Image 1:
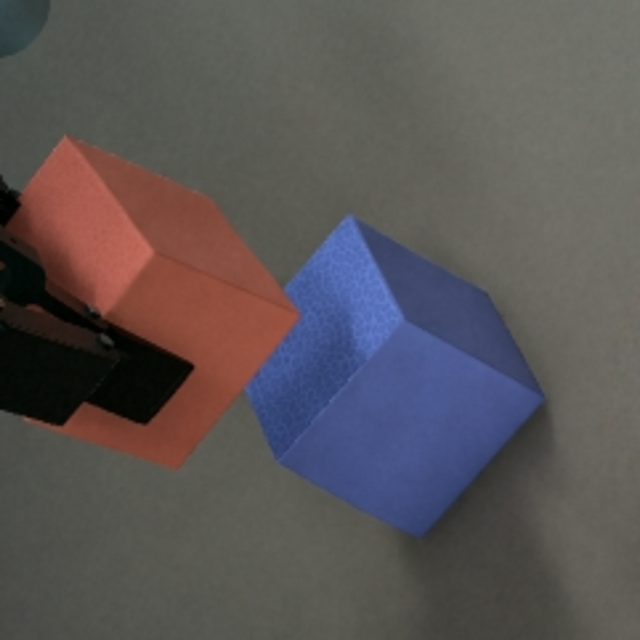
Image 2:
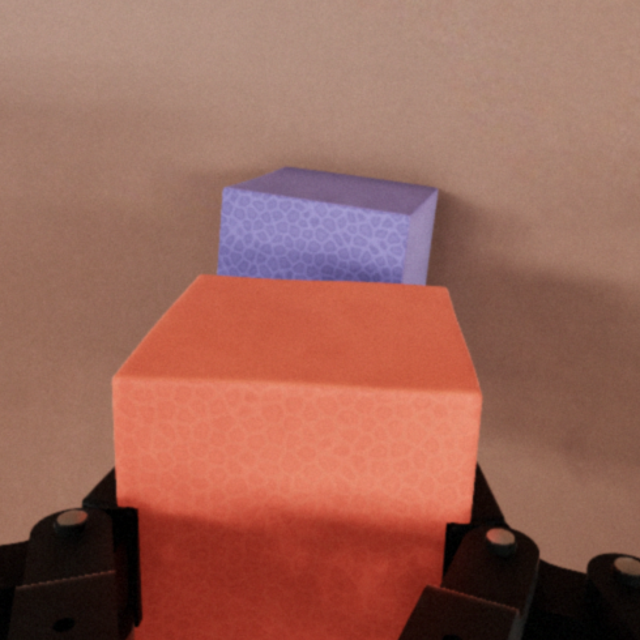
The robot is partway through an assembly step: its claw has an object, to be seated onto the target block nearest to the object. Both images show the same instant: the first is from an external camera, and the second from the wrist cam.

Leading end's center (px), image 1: (195, 335)
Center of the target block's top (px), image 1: (312, 335)
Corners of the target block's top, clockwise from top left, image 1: (348, 210), (403, 318), (274, 464), (226, 351)
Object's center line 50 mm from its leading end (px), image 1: (70, 284)
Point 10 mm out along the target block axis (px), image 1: (287, 321)
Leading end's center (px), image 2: (318, 394)
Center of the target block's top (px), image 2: (304, 295)
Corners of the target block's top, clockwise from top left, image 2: (220, 185), (411, 215), (387, 403), (208, 367)
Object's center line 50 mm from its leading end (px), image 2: (296, 513)
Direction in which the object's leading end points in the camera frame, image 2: [0.02, -0.24, 0.97]
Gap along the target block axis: 43.7 mm
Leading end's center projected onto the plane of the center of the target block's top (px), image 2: (358, 337)
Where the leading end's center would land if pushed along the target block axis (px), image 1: (306, 394)
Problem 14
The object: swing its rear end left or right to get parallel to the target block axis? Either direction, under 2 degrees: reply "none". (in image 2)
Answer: Left
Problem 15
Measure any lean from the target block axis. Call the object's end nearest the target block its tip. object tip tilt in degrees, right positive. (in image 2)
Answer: -12
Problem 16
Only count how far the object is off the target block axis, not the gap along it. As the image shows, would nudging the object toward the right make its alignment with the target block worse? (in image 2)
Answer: Yes
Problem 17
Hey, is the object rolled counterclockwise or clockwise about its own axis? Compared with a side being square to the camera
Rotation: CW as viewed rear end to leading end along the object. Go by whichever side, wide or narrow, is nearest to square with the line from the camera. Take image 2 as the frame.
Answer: Counterclockwise
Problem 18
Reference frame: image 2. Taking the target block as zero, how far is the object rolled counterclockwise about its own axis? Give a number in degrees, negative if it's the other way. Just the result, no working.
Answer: +4
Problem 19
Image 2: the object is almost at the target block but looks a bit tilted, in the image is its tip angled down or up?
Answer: its tip is angled up.
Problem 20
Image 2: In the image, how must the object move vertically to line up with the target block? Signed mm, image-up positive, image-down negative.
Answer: +12.5 mm
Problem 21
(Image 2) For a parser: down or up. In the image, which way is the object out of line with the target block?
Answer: down
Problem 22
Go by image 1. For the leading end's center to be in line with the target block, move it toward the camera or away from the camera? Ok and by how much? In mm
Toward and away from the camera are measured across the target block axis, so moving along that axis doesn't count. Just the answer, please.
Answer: Away, 13.6 mm
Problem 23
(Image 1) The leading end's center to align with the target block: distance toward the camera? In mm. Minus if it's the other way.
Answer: -13.6
